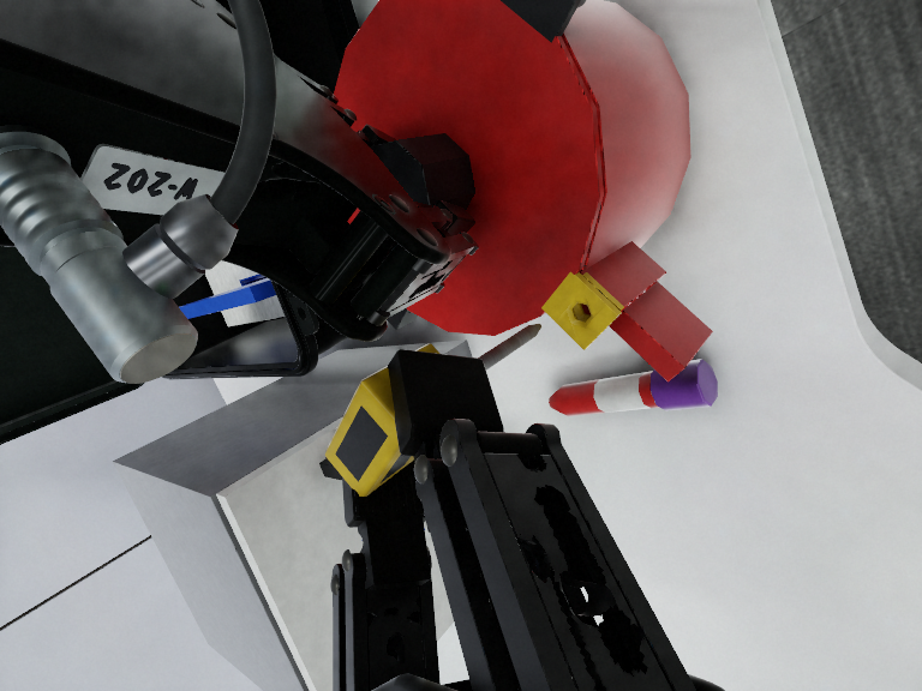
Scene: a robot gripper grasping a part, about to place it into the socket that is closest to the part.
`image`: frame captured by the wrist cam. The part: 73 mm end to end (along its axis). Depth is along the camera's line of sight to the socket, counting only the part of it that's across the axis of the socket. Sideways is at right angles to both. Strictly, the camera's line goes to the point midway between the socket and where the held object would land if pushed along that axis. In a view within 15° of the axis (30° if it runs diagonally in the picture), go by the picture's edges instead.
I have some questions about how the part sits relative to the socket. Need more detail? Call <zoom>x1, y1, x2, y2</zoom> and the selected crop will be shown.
<zoom>460, 240, 610, 390</zoom>
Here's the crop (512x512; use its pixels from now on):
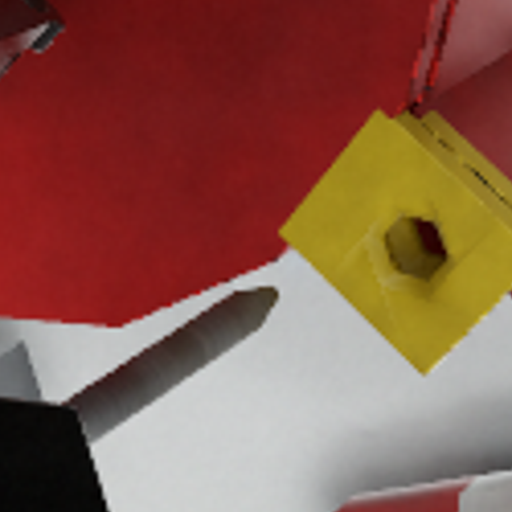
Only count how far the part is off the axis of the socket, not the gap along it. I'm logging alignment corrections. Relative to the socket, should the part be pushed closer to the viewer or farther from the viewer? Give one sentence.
It should be pushed closer to the viewer.
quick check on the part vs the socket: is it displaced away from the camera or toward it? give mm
away from the camera, 4 mm
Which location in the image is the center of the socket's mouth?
(408, 252)
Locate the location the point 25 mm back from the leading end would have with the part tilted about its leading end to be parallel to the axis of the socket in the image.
(112, 403)
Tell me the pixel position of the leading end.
(273, 292)
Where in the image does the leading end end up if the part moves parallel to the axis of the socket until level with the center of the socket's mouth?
(350, 239)
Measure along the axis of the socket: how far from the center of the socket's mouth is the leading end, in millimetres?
14 mm
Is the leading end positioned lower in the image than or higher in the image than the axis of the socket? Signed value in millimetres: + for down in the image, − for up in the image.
-4
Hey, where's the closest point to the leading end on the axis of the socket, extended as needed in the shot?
(333, 307)
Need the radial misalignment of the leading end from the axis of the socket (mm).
6 mm
